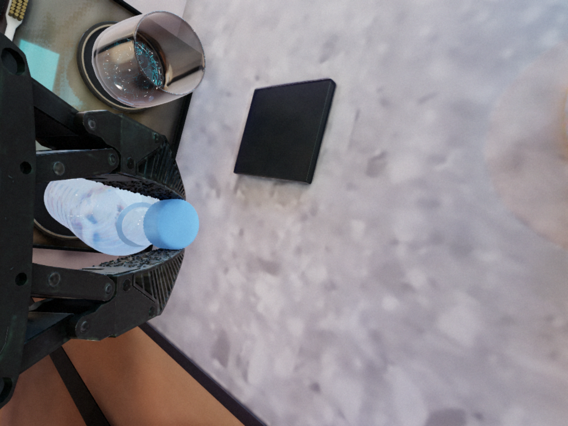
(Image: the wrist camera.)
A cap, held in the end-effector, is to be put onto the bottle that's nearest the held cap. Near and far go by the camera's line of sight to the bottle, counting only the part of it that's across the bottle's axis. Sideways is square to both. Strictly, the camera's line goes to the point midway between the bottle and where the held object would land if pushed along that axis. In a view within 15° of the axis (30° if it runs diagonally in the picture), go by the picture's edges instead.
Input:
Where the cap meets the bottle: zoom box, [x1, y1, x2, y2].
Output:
[110, 180, 210, 280]
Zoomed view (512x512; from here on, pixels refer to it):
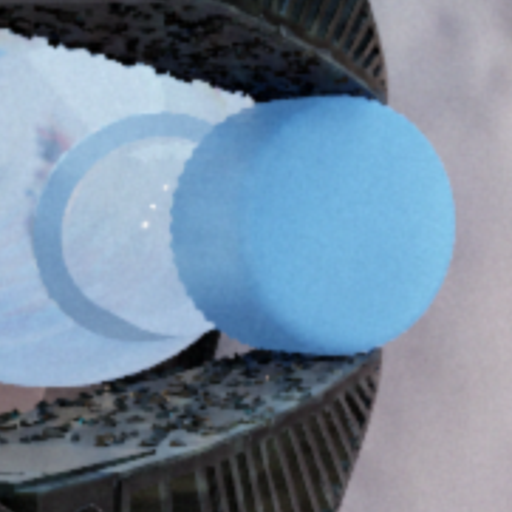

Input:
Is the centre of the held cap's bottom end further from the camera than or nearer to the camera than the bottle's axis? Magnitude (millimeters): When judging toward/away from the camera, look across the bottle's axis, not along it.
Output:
Nearer, 3.0 mm

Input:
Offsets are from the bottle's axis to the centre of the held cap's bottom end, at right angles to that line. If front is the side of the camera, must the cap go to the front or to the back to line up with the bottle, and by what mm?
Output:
To the back, 3.0 mm.

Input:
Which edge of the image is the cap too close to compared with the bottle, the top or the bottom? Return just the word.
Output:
top

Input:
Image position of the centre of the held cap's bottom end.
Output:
[286, 225]

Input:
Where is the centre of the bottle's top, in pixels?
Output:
[191, 242]

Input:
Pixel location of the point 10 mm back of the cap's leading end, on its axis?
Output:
[337, 225]

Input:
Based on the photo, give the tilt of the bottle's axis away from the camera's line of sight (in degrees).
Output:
27°

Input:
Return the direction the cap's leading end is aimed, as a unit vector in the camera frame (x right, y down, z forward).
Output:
[-0.82, 0.02, 0.57]

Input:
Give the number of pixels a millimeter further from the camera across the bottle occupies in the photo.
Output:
7.2

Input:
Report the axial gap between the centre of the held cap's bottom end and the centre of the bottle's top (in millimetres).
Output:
25.5 mm

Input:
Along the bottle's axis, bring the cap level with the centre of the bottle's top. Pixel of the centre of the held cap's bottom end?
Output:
[192, 189]

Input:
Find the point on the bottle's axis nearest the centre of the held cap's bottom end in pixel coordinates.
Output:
[284, 282]
